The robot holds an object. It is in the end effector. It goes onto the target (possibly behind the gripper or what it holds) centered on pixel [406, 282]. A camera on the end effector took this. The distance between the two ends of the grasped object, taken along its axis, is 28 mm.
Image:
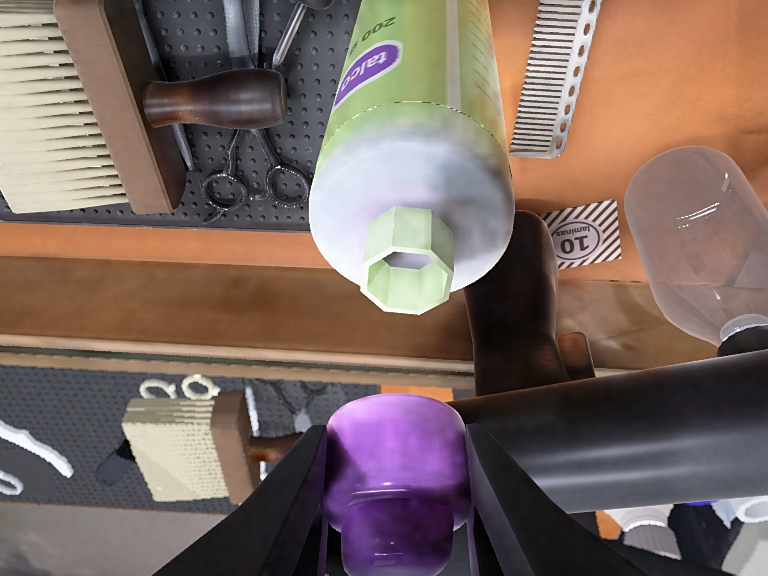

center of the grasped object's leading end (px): (395, 427)
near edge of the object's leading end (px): (398, 390)
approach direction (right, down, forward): [0.07, -0.69, 0.72]
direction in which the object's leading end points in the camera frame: [-0.01, -0.74, 0.67]
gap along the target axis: 34 mm
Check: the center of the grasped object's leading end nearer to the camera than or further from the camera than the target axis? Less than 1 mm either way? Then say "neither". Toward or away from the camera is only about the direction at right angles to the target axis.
further
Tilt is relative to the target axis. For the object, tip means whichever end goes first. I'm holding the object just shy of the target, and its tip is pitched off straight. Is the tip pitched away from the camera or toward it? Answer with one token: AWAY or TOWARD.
TOWARD
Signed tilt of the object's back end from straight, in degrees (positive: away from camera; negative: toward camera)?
+4°
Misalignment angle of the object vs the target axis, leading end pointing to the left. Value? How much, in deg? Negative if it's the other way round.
+5
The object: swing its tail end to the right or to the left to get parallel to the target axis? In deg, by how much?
left, 5 deg
